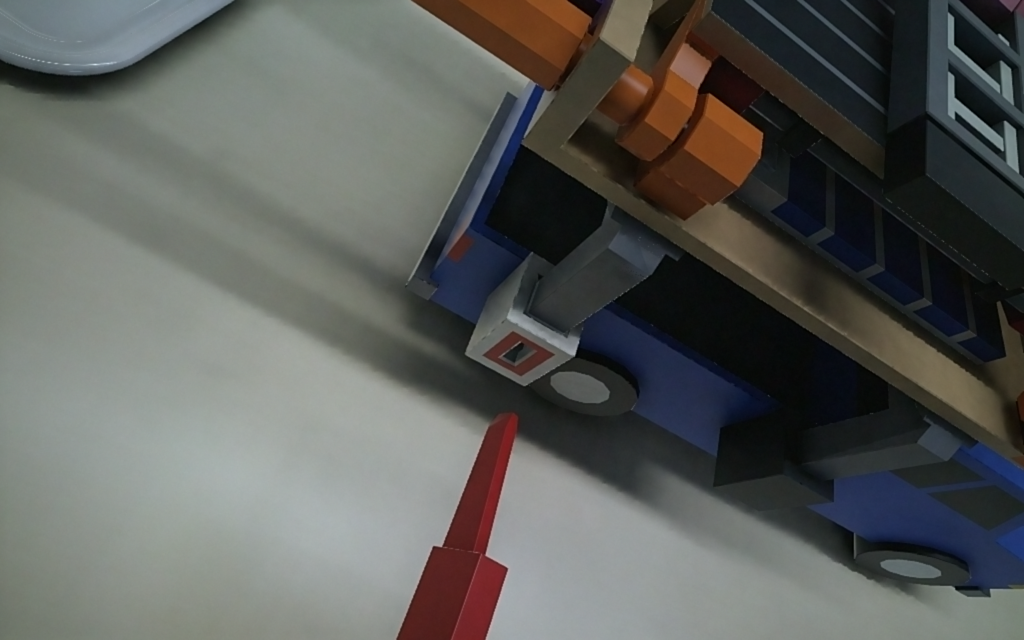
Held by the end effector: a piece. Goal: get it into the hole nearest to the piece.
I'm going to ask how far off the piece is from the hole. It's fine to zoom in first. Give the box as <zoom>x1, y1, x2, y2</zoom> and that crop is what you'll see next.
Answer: <zoom>410, 320, 680, 590</zoom>
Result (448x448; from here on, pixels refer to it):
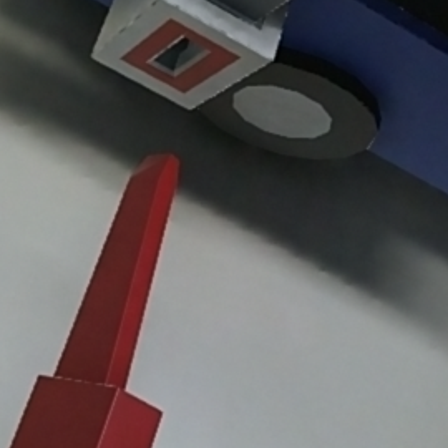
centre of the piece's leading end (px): [162, 157]
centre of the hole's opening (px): [178, 57]
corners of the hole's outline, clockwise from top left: [149, 63], [183, 37], [208, 52], [173, 76]
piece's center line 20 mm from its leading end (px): [119, 274]
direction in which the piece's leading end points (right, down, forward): [0.32, -0.80, 0.51]
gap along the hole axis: 20 mm
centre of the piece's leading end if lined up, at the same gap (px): [141, 156]
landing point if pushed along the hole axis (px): [198, 57]
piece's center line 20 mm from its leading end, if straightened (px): [120, 274]

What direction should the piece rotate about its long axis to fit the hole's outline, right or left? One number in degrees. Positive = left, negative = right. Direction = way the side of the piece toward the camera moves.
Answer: +18

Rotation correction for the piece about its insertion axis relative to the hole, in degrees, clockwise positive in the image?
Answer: -18

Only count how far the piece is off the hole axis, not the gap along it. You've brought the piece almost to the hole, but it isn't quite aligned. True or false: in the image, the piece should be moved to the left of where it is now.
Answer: True

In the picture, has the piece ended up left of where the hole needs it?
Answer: No

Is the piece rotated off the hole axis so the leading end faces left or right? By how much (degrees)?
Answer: 0°

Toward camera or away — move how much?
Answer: 3 mm away from the camera.

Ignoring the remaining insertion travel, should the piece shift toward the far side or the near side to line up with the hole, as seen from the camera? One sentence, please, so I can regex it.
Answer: It should shift toward the far side.
